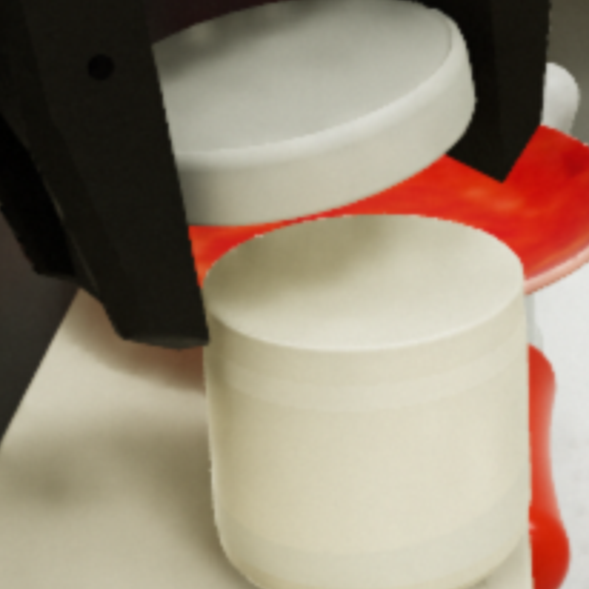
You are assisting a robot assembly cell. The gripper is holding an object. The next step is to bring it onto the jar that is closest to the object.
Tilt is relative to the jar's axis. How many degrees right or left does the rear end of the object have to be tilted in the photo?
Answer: 9° right.
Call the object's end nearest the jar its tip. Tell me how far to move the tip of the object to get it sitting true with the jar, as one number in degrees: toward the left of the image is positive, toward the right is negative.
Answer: 9°
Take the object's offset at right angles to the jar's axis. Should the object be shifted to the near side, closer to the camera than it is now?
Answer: Yes
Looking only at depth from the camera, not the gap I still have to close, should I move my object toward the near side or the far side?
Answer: Toward the near side.
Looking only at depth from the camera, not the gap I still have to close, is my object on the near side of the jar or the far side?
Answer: It's on the far side.
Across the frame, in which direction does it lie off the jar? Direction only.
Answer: left
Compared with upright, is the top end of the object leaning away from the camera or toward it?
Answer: toward
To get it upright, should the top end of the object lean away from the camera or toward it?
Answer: away
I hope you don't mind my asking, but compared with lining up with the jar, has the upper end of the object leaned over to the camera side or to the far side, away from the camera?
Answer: Camera side
